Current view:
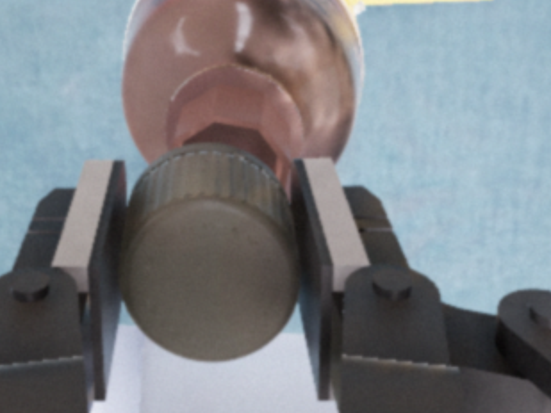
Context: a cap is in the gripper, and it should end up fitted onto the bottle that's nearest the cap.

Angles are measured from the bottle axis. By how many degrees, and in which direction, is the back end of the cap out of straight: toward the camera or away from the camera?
2°, toward the camera
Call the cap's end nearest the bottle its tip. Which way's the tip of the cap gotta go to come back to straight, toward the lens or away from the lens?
Toward
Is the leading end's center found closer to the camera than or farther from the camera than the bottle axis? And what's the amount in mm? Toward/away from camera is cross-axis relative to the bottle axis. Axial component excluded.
0 mm
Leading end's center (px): [209, 222]
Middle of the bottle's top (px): [227, 172]
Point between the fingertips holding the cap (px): [208, 224]
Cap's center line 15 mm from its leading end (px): [209, 268]
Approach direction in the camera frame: [0.09, -0.29, 0.95]
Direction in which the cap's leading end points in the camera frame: [0.02, -0.26, 0.96]
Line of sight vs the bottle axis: 28 degrees
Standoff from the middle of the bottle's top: 20 mm
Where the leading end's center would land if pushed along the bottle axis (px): [216, 169]
